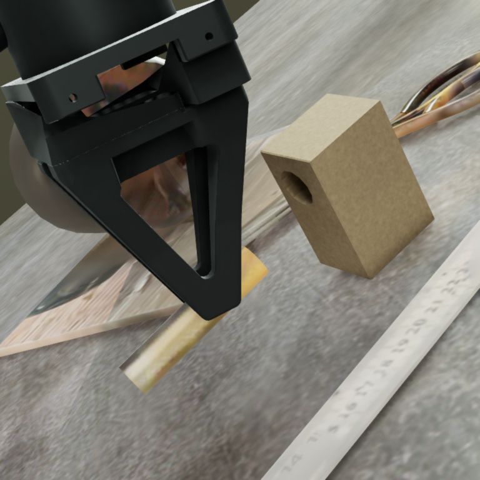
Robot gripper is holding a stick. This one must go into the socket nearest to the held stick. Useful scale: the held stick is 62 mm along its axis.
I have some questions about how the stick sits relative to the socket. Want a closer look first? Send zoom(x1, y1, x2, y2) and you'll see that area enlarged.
zoom(170, 130, 430, 390)
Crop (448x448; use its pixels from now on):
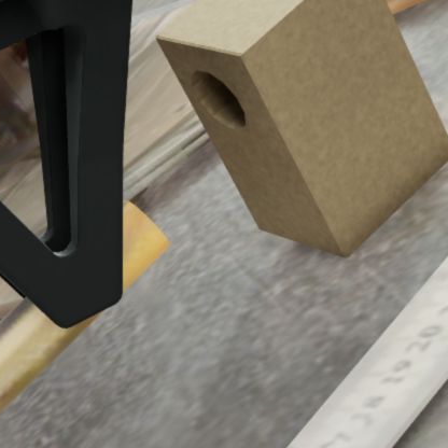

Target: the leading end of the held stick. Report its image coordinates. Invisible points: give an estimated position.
[147, 222]

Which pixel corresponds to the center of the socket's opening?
[218, 100]

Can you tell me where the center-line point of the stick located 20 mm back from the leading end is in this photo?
[79, 289]

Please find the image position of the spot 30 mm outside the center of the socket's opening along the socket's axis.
[121, 185]

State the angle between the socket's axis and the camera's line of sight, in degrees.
66.1

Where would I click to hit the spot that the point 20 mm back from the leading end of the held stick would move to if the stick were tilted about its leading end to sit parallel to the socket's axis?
[79, 283]

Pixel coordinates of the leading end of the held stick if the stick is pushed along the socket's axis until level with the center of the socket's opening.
[251, 128]

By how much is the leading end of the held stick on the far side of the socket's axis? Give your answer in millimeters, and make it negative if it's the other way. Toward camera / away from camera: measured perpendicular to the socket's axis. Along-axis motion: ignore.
-3.0

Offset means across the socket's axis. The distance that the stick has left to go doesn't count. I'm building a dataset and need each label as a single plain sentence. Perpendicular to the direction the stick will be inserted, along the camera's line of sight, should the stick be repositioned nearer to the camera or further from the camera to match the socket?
It should be repositioned further from the camera.

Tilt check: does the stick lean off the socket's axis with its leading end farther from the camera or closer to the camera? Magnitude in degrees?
12.0° closer

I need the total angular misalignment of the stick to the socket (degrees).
12.3
